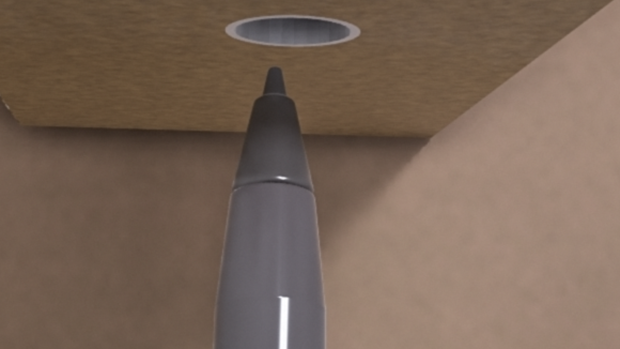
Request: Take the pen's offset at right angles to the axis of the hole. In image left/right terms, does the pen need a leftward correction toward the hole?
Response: No

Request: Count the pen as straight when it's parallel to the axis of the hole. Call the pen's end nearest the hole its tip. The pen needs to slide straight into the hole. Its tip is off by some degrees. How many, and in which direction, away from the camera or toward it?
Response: 13 degrees, away from the camera.

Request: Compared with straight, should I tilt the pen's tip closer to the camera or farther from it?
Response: Closer to the camera.

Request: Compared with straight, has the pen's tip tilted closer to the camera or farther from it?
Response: Farther from the camera.
